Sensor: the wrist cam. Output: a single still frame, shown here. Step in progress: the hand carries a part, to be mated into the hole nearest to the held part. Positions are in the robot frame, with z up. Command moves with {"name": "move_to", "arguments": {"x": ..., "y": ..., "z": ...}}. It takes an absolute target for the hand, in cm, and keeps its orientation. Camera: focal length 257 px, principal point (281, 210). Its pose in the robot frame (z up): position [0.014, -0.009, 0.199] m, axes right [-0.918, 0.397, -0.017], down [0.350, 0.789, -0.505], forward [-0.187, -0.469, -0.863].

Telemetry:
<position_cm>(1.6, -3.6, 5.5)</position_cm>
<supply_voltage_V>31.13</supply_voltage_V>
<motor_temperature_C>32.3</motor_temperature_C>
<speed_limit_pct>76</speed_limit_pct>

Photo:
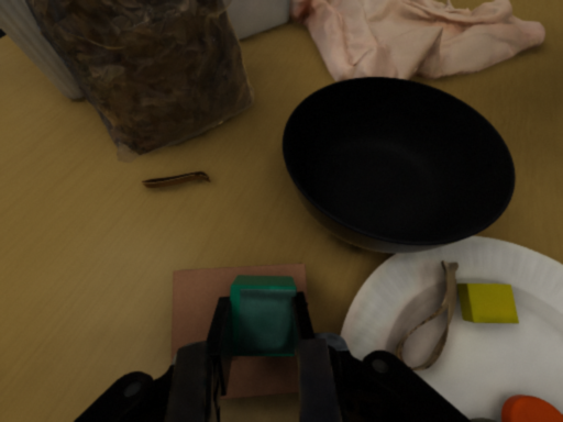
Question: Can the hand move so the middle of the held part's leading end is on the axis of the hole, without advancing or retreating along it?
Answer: {"name": "move_to", "arguments": {"x": 2.3, "y": -2.5, "z": 5.1}}
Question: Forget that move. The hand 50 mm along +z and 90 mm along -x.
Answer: {"name": "move_to", "arguments": {"x": -7.4, "y": -3.6, "z": 10.5}}
